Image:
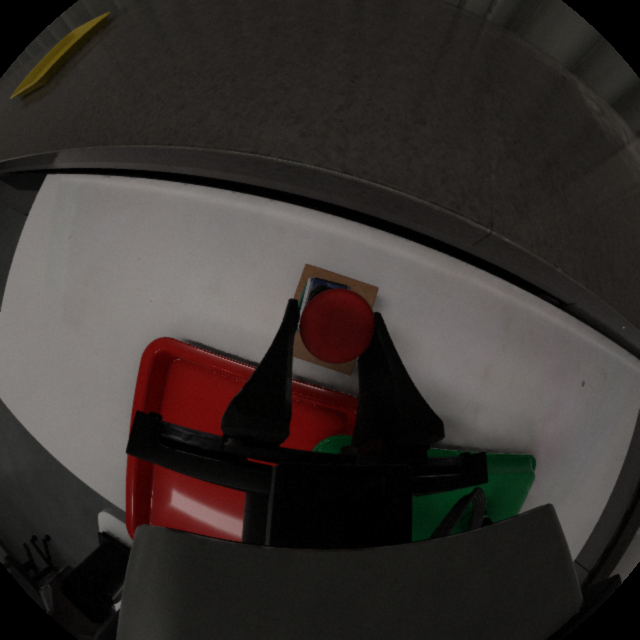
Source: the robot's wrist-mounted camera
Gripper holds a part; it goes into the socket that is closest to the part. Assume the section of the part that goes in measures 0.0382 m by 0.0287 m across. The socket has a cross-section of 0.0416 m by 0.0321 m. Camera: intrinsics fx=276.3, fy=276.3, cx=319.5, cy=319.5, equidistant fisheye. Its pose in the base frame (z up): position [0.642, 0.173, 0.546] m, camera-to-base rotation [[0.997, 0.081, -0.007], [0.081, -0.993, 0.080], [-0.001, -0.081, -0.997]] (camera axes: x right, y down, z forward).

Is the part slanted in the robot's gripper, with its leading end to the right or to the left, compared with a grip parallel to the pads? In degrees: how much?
0°
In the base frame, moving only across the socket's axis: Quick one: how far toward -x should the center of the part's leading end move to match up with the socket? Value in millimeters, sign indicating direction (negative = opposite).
4
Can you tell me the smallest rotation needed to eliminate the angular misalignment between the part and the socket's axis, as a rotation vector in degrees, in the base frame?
[-16, -8, 0]
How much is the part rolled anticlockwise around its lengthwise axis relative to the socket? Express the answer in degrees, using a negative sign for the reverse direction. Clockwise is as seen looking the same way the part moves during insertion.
5
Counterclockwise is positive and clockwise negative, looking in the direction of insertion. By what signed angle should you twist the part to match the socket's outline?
-5°
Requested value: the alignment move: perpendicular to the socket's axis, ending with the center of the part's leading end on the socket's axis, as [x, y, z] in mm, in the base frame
[-3.6, 0.2, 0.0]
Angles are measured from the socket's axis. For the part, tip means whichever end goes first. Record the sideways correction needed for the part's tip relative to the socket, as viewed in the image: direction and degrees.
Right, 7°
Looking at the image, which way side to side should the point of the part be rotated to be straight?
Right
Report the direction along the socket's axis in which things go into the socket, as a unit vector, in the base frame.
[0.00, 0.00, -1.00]
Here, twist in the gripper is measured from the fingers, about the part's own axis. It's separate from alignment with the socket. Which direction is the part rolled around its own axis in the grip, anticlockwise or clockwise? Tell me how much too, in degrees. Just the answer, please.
3° clockwise
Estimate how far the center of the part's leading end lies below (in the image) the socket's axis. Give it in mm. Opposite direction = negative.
1
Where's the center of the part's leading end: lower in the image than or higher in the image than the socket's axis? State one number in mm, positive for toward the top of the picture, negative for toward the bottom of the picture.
-1
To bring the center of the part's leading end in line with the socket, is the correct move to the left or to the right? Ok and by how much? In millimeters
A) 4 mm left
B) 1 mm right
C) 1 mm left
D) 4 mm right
A
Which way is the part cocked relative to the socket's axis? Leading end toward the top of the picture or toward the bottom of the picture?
Up
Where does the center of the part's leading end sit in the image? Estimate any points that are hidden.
[321, 304]
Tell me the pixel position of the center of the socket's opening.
[317, 310]
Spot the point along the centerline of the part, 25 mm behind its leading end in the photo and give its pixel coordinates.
[326, 310]
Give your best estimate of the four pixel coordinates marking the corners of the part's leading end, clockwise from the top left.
[308, 278], [345, 287], [333, 330], [297, 322]
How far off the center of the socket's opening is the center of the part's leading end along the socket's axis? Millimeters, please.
Can't tell exactly from nearly end-on: probably 27 to 52 mm. A look from the side would settle it.
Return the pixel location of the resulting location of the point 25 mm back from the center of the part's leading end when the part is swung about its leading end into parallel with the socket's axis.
[321, 299]
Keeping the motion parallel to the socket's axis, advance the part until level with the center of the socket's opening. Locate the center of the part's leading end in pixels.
[321, 310]
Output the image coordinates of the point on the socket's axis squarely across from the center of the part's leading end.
[316, 304]
